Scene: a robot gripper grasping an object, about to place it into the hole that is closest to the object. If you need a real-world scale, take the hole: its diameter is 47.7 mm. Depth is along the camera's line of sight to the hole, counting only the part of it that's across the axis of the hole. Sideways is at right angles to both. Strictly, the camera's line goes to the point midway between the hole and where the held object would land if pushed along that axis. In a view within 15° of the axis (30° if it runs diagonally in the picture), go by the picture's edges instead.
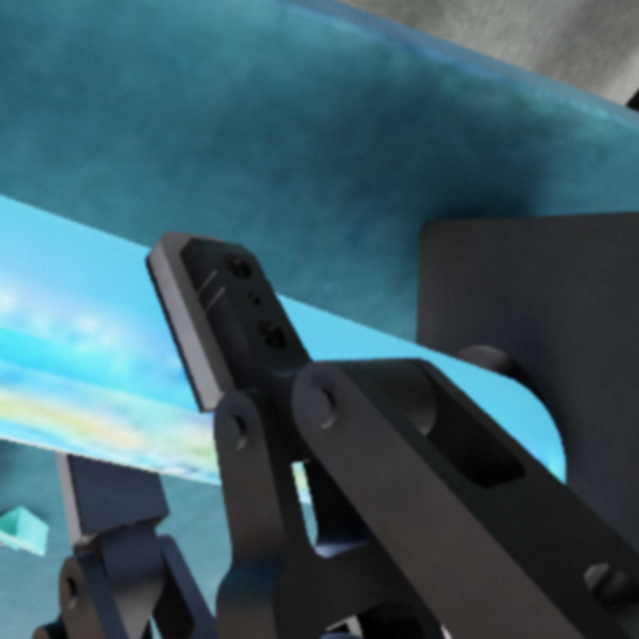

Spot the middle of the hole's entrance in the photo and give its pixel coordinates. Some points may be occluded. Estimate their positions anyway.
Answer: (487, 423)

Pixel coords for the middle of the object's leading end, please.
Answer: (491, 453)

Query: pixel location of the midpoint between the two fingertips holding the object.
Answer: (139, 331)

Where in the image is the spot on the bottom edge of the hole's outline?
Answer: (502, 511)

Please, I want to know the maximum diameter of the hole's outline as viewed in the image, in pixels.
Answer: 171 px

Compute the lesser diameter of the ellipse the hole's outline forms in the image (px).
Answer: 113 px

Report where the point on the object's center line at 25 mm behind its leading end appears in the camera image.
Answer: (435, 436)

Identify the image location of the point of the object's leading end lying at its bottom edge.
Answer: (499, 543)

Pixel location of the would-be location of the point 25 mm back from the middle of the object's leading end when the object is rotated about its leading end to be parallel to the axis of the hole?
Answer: (427, 451)

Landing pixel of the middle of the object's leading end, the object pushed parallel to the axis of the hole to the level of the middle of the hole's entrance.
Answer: (502, 453)

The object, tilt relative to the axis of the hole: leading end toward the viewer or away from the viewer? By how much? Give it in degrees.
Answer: Away, 8 degrees

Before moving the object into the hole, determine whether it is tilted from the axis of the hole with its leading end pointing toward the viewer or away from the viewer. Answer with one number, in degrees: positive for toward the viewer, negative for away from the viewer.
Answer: -8

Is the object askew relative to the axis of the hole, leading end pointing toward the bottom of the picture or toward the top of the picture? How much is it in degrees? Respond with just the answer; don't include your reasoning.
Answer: Down, 9 degrees

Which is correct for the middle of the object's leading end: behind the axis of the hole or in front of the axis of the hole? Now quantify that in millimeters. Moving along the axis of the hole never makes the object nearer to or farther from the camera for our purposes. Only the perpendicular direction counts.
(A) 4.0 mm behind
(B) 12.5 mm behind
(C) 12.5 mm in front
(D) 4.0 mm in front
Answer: D

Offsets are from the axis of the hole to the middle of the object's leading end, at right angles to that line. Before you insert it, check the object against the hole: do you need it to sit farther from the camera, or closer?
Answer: Farther
